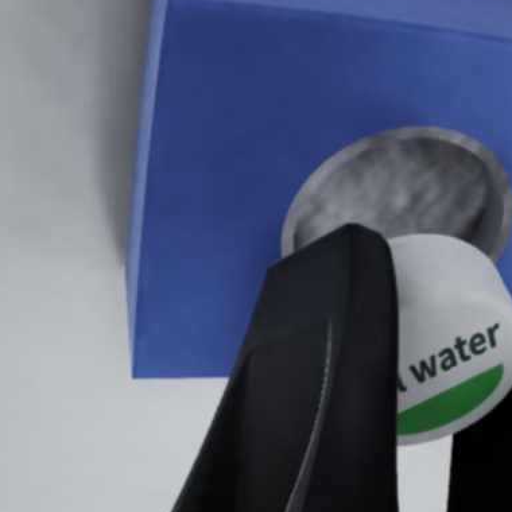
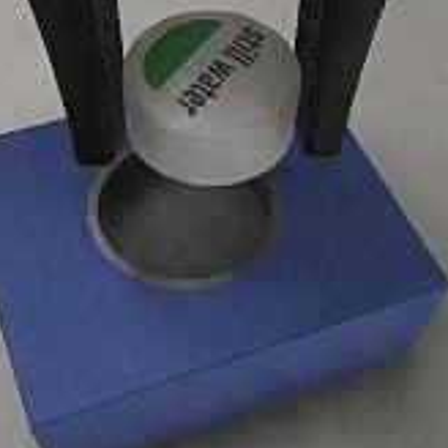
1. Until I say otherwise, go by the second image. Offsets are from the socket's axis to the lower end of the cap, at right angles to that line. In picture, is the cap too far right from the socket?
Yes

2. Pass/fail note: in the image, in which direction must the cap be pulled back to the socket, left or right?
Left

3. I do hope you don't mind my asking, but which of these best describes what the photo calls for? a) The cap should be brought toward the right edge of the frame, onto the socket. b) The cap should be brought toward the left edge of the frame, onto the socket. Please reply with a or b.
b

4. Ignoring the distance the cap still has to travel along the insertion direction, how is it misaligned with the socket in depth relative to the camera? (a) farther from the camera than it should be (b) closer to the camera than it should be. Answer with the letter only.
a

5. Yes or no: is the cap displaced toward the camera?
No
